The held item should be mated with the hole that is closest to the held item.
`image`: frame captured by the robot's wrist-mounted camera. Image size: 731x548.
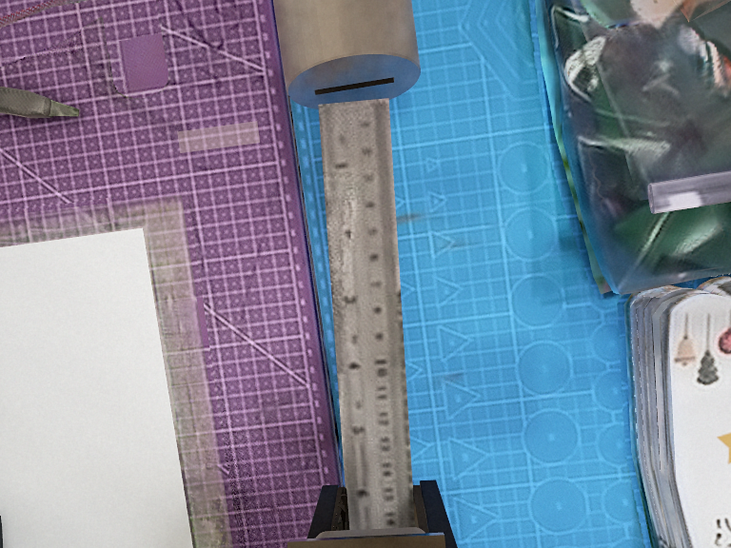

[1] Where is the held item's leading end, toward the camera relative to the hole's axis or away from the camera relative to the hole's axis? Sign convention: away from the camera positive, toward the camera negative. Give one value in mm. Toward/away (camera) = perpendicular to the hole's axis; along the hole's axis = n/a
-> 0.0

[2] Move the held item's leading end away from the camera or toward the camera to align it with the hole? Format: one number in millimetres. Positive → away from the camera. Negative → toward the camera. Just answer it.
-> 0.0

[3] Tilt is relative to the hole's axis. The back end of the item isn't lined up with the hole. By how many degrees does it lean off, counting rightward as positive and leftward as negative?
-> -4.3°

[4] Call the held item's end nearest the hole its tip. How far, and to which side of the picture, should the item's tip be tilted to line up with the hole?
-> 4.3° to the left

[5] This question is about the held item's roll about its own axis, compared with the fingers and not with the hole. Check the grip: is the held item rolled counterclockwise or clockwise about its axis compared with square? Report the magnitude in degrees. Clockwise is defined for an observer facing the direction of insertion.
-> 2.1 degrees counterclockwise

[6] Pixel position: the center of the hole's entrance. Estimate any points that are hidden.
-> (354, 86)

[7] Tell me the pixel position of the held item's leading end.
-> (353, 101)

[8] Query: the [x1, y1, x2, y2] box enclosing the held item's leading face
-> [318, 98, 388, 105]

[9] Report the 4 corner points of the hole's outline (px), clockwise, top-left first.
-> (313, 90), (394, 77), (393, 82), (315, 95)

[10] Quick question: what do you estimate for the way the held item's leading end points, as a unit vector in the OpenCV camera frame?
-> [-0.07, -1.00, -0.05]

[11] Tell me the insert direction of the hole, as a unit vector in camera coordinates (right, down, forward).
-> [-0.14, -0.99, -0.05]

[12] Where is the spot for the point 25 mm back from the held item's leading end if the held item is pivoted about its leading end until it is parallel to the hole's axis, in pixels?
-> (362, 169)

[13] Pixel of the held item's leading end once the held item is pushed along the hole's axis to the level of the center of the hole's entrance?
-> (351, 86)

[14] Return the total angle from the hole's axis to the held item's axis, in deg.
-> 4.3

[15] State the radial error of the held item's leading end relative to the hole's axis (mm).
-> 1.0
